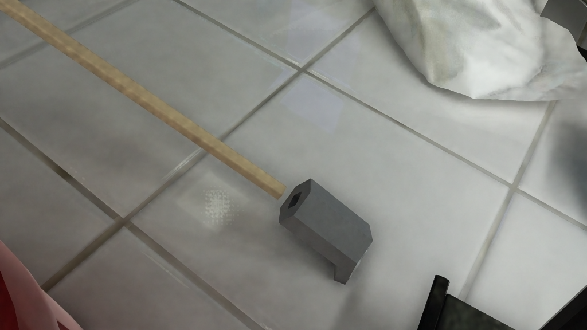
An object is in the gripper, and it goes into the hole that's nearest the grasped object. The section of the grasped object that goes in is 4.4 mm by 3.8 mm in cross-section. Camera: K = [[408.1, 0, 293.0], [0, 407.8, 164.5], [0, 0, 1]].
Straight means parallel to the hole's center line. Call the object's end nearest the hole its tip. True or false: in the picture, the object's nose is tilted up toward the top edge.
True
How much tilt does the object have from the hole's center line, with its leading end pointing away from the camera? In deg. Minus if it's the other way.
-9
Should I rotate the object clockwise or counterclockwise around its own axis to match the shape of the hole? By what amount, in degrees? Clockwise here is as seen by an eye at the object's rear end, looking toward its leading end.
Unclear from this view: probably between 15° clockwise and 19° counterclockwise. I'd look again from closer, or from another side.
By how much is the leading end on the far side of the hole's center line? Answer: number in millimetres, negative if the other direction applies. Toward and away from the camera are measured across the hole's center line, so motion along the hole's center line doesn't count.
9
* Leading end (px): (282, 193)
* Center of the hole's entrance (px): (294, 200)
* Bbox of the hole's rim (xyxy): [287, 190, 302, 209]
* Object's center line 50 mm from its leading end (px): (152, 103)
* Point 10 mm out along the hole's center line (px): (269, 181)
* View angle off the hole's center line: 71°
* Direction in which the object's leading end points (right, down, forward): [0.81, 0.57, 0.13]
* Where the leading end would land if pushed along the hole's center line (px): (286, 196)
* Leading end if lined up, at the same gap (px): (290, 196)
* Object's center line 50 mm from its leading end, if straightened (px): (153, 95)
